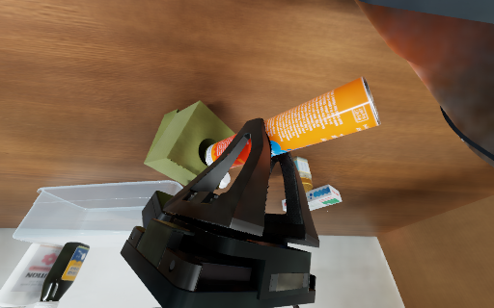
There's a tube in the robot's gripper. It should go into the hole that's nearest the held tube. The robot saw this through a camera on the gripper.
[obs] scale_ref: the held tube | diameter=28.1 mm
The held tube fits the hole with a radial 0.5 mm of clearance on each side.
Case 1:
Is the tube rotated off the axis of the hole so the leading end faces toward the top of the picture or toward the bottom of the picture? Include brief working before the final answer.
Leading end at [216, 158]
50 mm back along its center line: [255, 143]
If it were straight, that would be at [256, 151]
The difference has a component of 7.7 px toward the top of the picture
At about 1.22 px/mm, that's 7.7 / 1.22 = 6.3 mm
Its back end leans asin(6.3 / 50) = 7° that way, so its leading end points toward the bottom of the picture
=> Down
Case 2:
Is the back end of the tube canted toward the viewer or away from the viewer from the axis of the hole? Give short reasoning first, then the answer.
Leading end at [216, 158]
50 mm back along its center line: [255, 143]
If it were straight, that would be at [256, 151]
The difference has a component of 1.0 px away from the viewer
At about 0.74 px/mm, that's 1.0 / 0.74 = 1.4 mm
Its back end leans asin(1.4 / 50) = 2° that way, so its leading end points toward the viewer
=> Away
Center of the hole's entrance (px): [210, 152]
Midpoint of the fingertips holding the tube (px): [263, 135]
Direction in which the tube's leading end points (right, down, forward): [-0.74, 0.25, 0.62]
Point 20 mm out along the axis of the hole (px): [223, 149]
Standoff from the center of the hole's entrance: 7.1 mm
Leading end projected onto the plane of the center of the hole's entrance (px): [212, 158]
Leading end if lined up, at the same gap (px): [215, 151]
